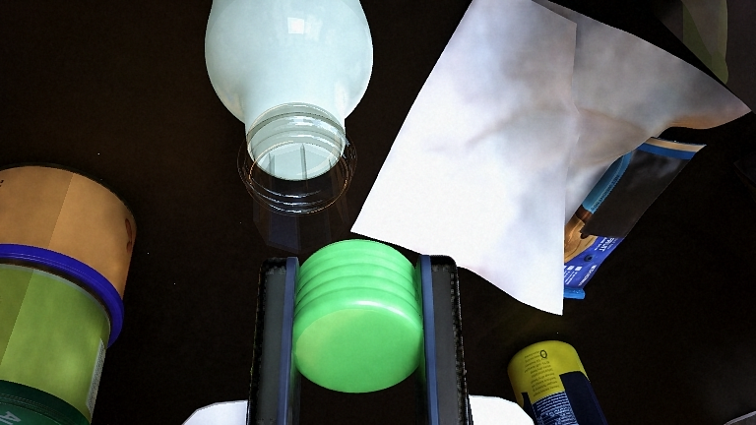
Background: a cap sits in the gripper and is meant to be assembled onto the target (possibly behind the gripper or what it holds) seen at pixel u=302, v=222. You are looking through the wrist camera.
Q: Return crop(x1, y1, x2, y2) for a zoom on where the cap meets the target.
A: crop(260, 145, 540, 425)
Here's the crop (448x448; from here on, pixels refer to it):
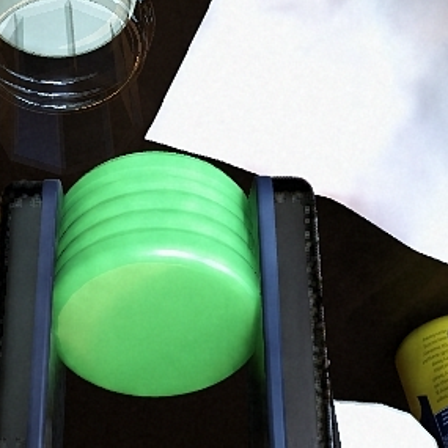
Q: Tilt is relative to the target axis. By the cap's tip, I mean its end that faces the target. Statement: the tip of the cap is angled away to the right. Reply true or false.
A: true
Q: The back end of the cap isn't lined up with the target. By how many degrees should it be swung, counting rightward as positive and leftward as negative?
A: +6°
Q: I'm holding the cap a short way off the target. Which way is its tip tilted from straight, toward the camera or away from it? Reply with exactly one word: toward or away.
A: away
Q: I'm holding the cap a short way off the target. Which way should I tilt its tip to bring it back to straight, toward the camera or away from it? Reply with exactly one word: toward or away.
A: toward
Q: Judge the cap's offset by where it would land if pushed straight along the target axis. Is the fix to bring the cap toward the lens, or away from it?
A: Toward the lens, 5.3 mm.
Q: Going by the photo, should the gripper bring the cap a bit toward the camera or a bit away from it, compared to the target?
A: A bit toward the camera, 5.3 mm.
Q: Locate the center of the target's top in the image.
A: [67, 123]
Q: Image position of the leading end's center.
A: [155, 225]
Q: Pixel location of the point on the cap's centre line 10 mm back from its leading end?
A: [155, 283]
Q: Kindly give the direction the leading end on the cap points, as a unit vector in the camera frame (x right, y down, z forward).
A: [-0.03, -0.60, 0.80]
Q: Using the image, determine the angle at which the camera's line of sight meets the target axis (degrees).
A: 45
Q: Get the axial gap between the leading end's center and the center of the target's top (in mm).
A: 14.7
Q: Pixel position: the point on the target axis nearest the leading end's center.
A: [73, 207]
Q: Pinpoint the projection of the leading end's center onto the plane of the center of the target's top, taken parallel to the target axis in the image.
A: [143, 142]
